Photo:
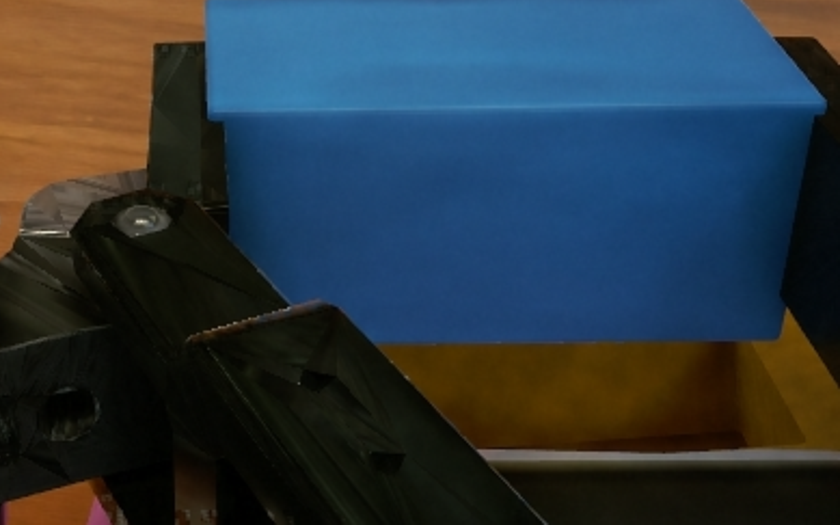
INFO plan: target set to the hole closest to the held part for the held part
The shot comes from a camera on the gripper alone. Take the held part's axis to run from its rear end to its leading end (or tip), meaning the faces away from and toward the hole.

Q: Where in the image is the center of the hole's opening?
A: [496, 393]
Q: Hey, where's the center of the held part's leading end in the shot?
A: [471, 270]
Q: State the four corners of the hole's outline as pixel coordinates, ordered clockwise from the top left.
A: [247, 354], [734, 313], [809, 443], [229, 484]
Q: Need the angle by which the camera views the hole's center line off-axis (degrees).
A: 62
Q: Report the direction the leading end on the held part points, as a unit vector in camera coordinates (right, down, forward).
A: [0.03, 0.89, 0.45]
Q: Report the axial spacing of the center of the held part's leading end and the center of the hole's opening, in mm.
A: 21.0
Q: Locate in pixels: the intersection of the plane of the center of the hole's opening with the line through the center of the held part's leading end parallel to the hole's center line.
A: [488, 434]
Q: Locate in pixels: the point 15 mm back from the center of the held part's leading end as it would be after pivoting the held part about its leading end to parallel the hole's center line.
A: [458, 145]
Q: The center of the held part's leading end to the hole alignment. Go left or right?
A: Right
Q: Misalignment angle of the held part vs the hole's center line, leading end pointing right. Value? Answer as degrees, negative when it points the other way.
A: -9
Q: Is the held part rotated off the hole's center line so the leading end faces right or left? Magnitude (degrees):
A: 9° left
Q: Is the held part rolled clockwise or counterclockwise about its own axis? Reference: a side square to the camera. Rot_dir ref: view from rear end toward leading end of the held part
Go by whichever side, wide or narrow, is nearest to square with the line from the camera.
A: Counterclockwise
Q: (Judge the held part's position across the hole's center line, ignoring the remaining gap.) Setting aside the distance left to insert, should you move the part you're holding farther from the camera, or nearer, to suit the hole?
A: Farther
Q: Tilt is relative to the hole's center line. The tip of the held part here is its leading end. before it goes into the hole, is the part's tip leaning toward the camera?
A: no
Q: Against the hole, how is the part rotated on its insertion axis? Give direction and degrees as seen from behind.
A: Anticlockwise 5°
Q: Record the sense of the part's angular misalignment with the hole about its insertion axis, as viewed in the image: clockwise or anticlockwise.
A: anticlockwise
